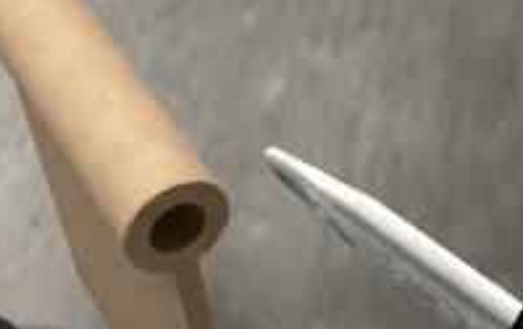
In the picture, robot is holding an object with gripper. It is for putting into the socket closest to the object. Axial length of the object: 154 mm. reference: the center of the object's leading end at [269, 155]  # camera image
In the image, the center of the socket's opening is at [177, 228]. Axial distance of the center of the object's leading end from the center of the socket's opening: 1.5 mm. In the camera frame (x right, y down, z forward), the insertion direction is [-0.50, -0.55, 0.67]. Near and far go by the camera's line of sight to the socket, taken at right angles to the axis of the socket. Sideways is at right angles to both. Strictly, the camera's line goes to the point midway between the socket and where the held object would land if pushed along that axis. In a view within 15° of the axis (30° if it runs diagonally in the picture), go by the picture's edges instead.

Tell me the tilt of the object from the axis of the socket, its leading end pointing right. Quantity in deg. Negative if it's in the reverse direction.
-13
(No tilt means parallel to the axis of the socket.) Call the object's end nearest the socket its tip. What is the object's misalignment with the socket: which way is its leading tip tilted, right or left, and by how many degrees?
Left, 13 degrees
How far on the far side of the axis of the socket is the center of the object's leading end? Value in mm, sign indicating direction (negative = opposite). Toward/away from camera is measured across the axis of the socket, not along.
-2.3
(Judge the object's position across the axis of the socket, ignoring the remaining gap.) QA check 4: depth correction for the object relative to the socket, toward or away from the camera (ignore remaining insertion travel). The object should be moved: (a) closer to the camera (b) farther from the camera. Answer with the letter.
b
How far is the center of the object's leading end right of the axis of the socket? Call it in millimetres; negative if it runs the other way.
11.8
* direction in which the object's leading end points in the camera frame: [-0.69, -0.44, 0.58]
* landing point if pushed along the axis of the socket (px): [262, 146]
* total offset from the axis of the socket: 12.0 mm
